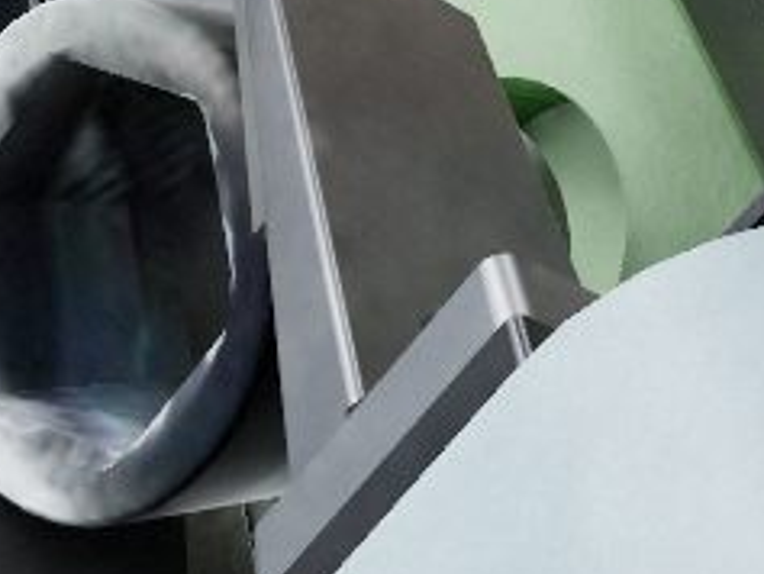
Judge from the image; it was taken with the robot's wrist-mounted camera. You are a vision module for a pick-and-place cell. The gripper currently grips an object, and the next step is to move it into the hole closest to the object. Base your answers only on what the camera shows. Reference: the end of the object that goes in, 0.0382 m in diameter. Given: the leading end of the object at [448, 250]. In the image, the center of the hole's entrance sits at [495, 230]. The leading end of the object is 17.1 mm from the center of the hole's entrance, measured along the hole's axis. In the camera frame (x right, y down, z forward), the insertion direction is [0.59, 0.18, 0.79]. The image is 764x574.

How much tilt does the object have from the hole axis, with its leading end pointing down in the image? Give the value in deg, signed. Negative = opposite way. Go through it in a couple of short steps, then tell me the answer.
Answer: Leading end at [448, 250]
50 mm back along its center line: [175, 252]
If it were straight, that would be at [159, 219]
The difference has a component of 31.1 px down in the image
At about 9.49 px/mm, that's 31.1 / 9.49 = 3.3 mm
Its rear end leans asin(3.3 / 50) = 4° that way, so its leading end points up in the image
Answer: -4
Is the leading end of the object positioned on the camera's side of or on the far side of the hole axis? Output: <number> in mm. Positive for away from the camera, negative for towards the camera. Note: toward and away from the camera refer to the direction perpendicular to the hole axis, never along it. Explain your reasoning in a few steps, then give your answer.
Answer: Leading end at [448, 250], hole at [495, 230]
Gap along the axis ≈ 17.1 mm
Pushed straight in, it lands at [525, 259]
Its miss has a component of 33.5 px towards the camera
Scale that way ≈ 5.86 px/mm
Offset = 33.5 / 5.86 = 5.7 mm
Answer: -5.7
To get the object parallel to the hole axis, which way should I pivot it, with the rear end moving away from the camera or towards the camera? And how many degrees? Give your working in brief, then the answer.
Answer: Leading end at [448, 250]
50 mm back along its center line: [175, 252]
If it were straight, that would be at [159, 219]
The difference has a component of 19.0 px towards the camera
At about 6.48 px/mm, that's 19.0 / 6.48 = 2.9 mm
Its rear end leans asin(2.9 / 50) = 3° that way, so its leading end points away from the camera
Answer: Away, 3°
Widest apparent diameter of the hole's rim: 314 px
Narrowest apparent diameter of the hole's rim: 247 px
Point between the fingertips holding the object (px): [201, 178]
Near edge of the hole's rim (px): [625, 245]
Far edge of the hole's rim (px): [378, 217]
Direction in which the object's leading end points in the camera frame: [0.55, 0.11, 0.83]
